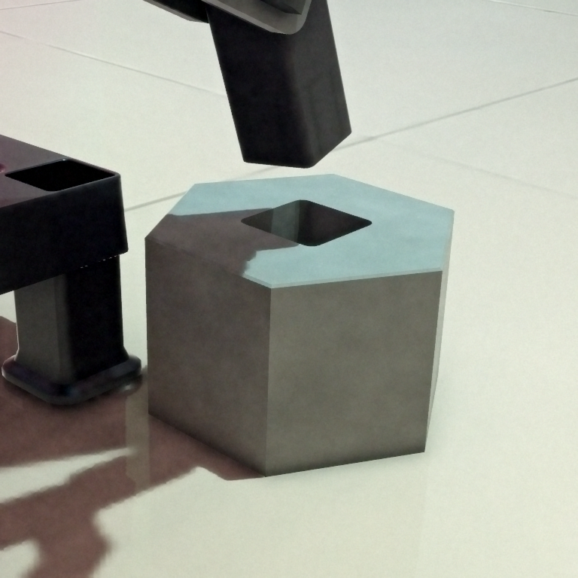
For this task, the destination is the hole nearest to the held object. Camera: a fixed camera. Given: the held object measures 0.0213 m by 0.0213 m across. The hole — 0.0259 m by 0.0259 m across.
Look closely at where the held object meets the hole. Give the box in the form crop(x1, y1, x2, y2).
crop(150, 10, 500, 360)
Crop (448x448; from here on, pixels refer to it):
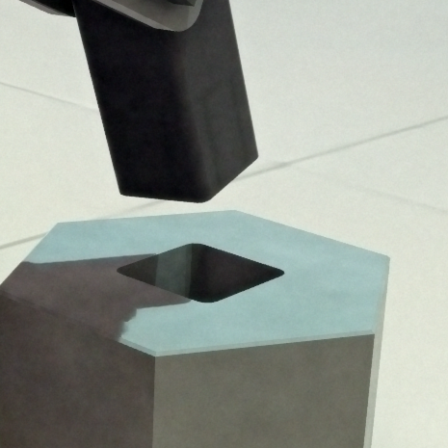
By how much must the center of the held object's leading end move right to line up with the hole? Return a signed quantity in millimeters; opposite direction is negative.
3.0
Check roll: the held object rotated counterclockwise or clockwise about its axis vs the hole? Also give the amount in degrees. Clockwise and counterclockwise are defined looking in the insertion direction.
counterclockwise, 7.7°
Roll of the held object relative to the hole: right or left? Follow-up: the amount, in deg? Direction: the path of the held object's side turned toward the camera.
right, 7.7°
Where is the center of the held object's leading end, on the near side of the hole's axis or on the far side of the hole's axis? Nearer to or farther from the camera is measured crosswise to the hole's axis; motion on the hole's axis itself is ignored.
near side
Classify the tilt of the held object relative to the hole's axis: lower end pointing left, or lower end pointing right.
right
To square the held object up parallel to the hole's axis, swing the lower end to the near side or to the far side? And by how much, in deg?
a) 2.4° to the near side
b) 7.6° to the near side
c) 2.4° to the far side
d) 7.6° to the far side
b
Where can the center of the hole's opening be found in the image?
(200, 271)
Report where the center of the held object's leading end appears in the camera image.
(189, 175)
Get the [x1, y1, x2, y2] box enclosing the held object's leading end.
[115, 148, 263, 204]
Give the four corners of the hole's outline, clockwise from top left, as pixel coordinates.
(110, 270), (194, 241), (290, 272), (207, 305)
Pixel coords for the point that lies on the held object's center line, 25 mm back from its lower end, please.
(163, 54)
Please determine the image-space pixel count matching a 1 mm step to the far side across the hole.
1.7
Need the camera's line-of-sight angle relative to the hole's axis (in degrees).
69.4°
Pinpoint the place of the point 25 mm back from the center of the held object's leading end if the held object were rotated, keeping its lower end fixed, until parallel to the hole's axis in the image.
(194, 47)
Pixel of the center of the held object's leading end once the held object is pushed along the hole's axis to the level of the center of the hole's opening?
(185, 277)
